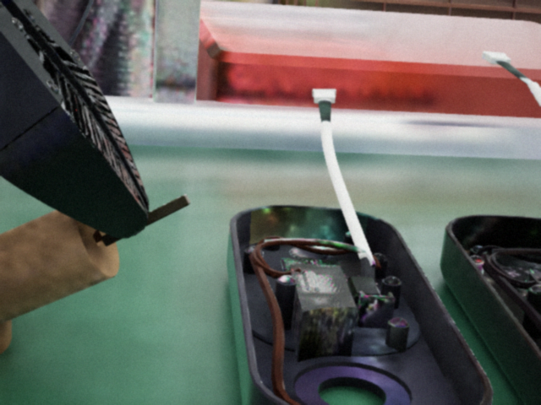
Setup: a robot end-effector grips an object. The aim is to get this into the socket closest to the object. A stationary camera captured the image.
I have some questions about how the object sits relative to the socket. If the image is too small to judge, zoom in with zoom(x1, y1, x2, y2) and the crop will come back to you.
zoom(70, 170, 200, 300)
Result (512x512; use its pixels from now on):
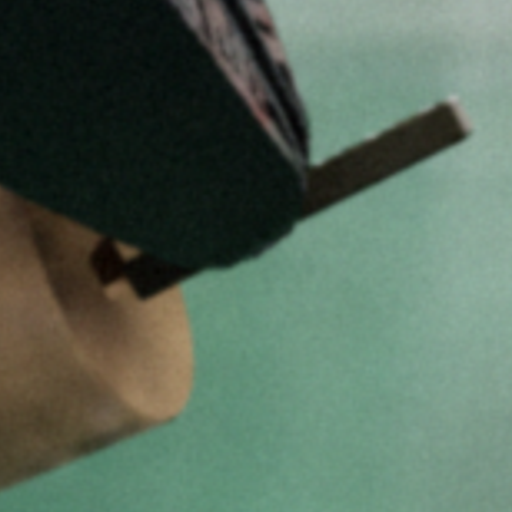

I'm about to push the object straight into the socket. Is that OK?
Not yet. Tilt the object's tail end 4° toward the bottom of the picture and 8° to the near side, pivoting on its leading end. Twist it 11° counterclockwise, as seen from its tail end. Move the object 1.8 mm toward the top of the picture and 3.7 mm to the far side. Then push it straight in.

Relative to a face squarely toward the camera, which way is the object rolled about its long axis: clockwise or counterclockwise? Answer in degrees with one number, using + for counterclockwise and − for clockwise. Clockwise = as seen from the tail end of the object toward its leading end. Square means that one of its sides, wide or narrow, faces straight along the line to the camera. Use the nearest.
2

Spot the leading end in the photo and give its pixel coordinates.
(135, 279)

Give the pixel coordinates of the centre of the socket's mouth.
(110, 266)

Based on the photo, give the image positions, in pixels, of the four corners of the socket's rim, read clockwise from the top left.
(107, 230), (131, 274), (112, 304), (88, 259)

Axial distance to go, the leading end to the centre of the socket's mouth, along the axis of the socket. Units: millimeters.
3.1 mm

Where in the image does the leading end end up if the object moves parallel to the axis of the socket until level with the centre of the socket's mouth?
(103, 293)

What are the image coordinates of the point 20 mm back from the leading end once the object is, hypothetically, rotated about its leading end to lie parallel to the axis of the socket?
(352, 188)
